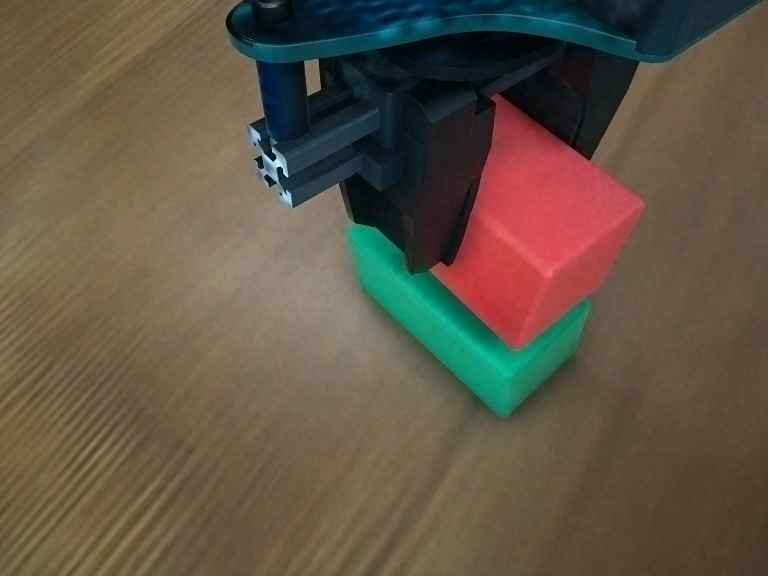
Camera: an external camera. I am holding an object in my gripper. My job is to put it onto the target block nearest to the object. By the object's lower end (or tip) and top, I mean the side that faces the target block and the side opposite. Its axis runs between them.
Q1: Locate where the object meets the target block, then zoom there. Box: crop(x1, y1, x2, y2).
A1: crop(220, 0, 660, 440)
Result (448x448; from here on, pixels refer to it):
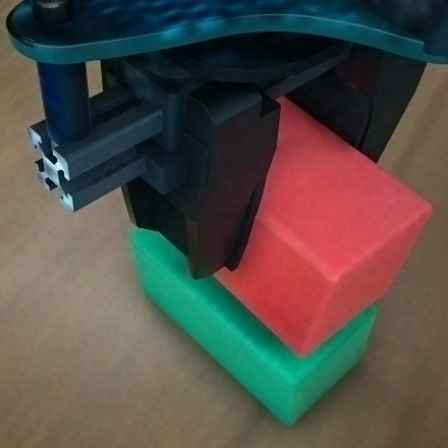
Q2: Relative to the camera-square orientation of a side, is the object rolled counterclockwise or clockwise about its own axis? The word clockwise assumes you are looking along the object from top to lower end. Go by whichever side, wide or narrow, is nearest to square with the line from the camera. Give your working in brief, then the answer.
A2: Across its lower end, its midline runs from (167, 167) to (346, 325)
Square to the camera, that would run from (127, 212) to (378, 269)
So it's rolled about 36° clockwise
=> clockwise
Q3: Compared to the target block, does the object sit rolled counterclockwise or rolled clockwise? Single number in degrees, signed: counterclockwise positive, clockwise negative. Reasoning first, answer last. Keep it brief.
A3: Across its lower end, its midline runs from (167, 167) to (346, 325)
Matched to the target block, that would run from (165, 168) to (348, 323)
So it's rolled about 1° clockwise
=> -1
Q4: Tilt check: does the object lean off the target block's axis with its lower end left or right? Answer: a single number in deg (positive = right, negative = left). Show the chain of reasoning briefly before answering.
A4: Lower end at (250, 240)
10 mm back along its center line: (256, 212)
If it were straight, that would be at (250, 214)
The difference has a component of 6.4 px right
At about 4.44 px/mm, that's 6.4 / 4.44 = 1.4 mm
Its top leans asin(1.4 / 10) = 8° that way, so its lower end points left
=> -8
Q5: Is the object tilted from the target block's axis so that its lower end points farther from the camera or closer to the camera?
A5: closer
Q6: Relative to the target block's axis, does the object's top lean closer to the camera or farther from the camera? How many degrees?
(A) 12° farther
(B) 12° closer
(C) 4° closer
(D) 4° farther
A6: D
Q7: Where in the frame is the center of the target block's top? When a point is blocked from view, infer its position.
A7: (246, 268)
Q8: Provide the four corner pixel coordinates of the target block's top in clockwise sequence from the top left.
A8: (125, 234), (207, 172), (382, 305), (295, 386)
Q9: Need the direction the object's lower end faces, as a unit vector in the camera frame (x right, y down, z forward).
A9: [-0.04, 0.56, 0.82]
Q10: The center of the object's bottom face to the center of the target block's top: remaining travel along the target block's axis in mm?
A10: 11.9 mm
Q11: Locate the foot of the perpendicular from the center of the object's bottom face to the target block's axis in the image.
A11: (246, 241)
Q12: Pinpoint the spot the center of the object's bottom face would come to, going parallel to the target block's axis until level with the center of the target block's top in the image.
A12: (249, 267)
